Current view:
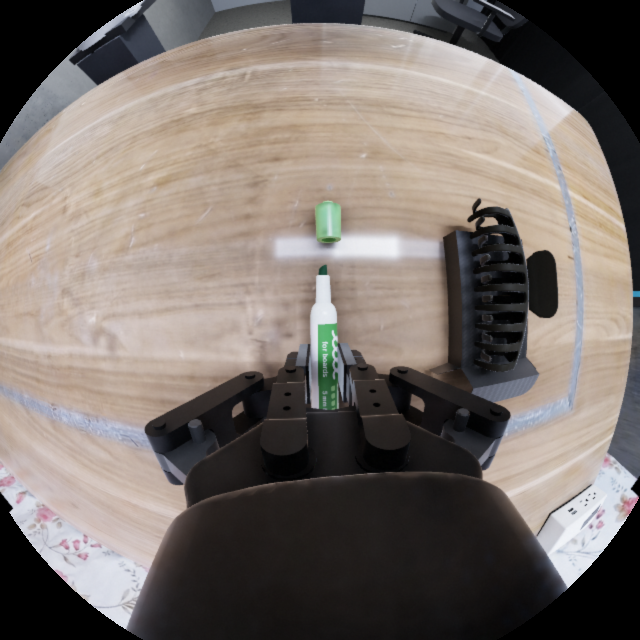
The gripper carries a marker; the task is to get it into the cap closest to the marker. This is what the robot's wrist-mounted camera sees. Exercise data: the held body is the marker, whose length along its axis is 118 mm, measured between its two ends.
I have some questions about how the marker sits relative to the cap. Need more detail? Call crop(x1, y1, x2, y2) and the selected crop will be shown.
crop(280, 200, 400, 320)
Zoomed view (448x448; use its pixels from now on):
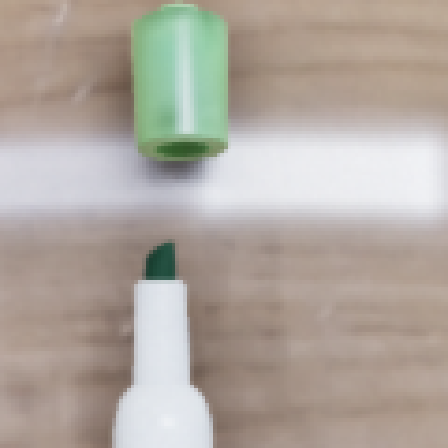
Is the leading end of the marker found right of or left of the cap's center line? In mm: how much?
left, 3.4 mm
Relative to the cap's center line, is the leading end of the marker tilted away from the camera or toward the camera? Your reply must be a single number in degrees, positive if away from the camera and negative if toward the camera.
-3
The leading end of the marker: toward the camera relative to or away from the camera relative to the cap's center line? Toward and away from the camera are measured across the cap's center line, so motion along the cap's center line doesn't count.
toward
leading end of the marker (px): [164, 241]
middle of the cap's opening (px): [182, 149]
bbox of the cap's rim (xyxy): [154, 141, 210, 156]
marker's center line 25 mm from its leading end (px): [167, 395]
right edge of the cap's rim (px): [210, 148]
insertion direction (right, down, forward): [-0.02, -1.00, -0.04]
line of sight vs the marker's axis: 83°
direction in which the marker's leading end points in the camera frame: [-0.02, -1.00, -0.10]
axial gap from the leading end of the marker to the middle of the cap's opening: 17.4 mm
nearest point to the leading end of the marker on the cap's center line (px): [185, 248]
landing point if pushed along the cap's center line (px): [162, 137]
